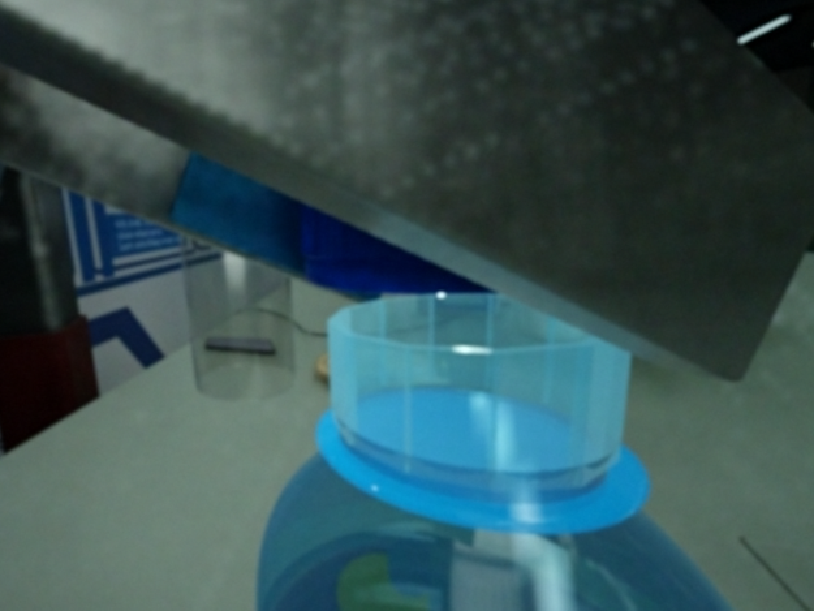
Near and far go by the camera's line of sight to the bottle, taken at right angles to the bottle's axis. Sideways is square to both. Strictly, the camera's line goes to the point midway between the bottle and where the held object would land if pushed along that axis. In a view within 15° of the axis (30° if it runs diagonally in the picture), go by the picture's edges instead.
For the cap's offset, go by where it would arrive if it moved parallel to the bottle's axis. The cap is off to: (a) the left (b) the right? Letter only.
a
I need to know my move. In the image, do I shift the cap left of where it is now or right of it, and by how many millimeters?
Right of it, 2 mm
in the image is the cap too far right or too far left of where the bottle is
too far left
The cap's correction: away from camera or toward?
Toward the camera.
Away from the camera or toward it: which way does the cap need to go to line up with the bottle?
toward
